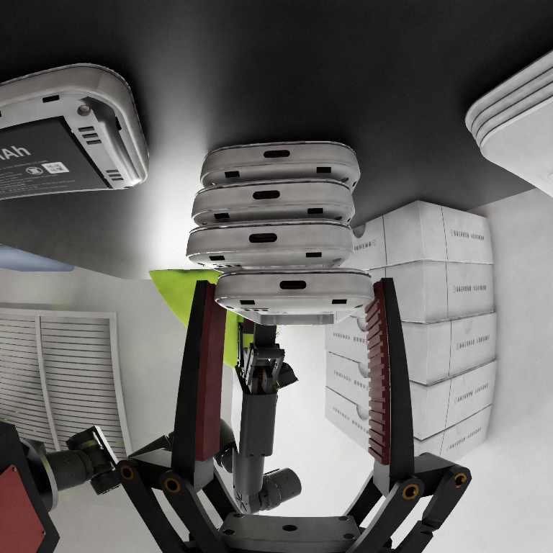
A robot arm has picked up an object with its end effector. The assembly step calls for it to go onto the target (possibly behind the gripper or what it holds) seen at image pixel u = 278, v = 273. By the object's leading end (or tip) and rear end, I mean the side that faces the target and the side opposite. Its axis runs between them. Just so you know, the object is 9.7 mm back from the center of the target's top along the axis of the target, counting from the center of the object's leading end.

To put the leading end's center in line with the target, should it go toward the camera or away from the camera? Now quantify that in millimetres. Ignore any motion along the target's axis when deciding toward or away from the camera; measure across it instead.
Unclear from this view: somewhere between 17.0 mm toward and 7.0 mm away. I'd look again from closer, or from another side.
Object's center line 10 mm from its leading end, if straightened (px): [296, 310]
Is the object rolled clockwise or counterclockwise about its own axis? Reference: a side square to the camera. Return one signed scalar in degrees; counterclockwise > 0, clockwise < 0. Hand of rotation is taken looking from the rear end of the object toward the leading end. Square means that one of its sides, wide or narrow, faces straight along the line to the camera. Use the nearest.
1
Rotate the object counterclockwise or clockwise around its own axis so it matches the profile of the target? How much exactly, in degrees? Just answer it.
0 degrees
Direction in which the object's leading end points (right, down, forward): [0.01, -0.97, 0.24]
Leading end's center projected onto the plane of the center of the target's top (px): [295, 274]
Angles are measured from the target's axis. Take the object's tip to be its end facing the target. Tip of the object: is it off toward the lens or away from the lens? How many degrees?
Away from the lens, 10°
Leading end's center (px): [296, 292]
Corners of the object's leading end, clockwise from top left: [212, 266], [374, 264], [338, 305], [256, 305]
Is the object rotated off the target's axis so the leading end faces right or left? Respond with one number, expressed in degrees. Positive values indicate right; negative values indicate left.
1
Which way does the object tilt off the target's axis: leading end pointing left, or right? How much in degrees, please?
1 degree right
